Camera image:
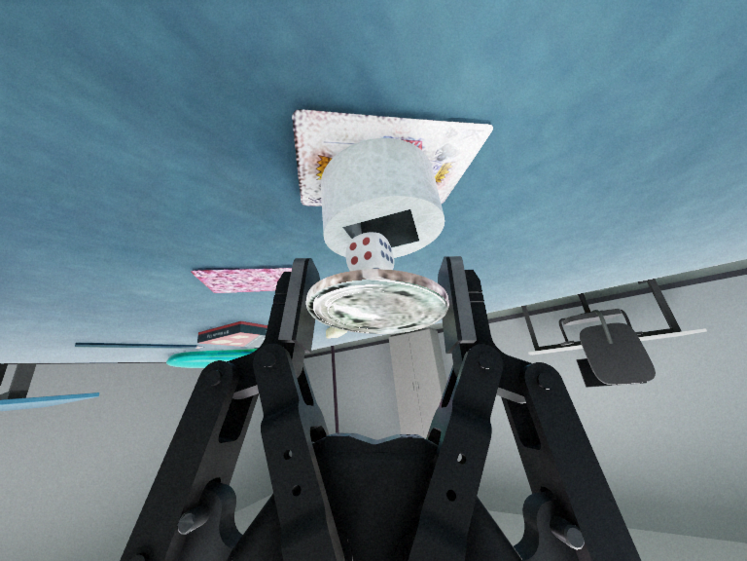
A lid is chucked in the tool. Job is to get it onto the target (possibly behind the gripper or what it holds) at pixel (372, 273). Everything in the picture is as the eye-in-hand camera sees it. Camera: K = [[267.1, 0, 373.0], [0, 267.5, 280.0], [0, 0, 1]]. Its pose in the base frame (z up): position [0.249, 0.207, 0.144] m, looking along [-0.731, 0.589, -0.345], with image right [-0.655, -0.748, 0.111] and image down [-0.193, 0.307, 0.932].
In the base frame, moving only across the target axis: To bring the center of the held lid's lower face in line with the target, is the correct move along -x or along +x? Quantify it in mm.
-x, 2 mm
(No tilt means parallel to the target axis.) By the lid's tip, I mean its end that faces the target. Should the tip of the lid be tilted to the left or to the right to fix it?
The tip should be tilted to the left.
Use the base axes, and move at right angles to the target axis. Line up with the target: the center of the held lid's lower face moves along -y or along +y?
+y
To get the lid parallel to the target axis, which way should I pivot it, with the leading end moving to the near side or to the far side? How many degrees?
near side, 8.8 deg
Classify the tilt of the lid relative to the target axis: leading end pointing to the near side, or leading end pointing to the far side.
far side
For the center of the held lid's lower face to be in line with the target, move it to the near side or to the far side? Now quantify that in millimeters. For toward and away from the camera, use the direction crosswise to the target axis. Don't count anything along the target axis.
far side, 3 mm
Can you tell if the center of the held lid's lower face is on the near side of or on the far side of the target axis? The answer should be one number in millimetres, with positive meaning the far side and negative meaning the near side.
-3
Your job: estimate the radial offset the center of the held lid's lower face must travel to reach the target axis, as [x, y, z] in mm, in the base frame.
[-1.7, 2.0, 0.0]
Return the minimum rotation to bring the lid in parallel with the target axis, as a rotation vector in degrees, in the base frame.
[0, -11, 0]
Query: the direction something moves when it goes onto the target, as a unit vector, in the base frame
[0.00, 0.00, -1.00]
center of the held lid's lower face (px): (377, 304)
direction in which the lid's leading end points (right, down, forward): [0.02, -0.88, 0.48]
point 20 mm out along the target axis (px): (377, 316)
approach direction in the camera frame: [-0.11, -0.93, 0.35]
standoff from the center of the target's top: 16 mm
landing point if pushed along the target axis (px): (373, 271)
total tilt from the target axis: 11.2 deg
